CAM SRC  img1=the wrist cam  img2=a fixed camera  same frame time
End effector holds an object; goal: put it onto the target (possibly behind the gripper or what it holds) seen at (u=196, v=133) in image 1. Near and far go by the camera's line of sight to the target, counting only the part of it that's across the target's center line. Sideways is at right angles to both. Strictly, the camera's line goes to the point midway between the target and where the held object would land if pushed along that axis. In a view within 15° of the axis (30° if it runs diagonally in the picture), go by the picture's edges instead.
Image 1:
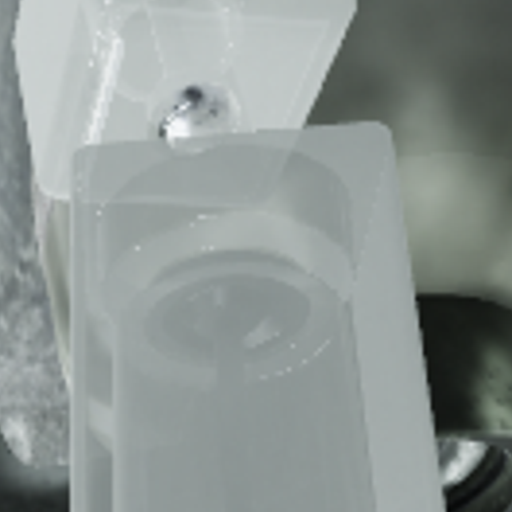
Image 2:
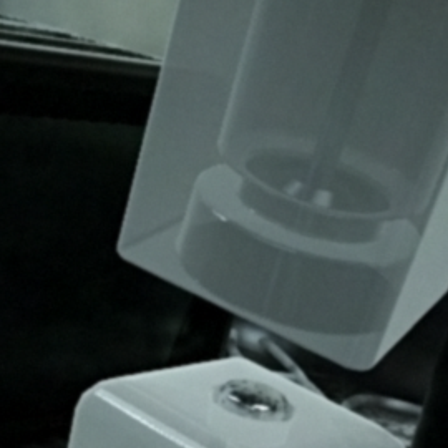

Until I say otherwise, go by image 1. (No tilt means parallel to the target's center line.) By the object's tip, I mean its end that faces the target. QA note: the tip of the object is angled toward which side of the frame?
Right
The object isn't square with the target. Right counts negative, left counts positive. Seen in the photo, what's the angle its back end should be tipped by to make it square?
-9°
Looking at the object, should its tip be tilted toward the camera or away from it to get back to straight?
away
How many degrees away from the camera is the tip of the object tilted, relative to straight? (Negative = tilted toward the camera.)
-5°
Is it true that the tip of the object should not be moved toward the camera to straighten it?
Yes
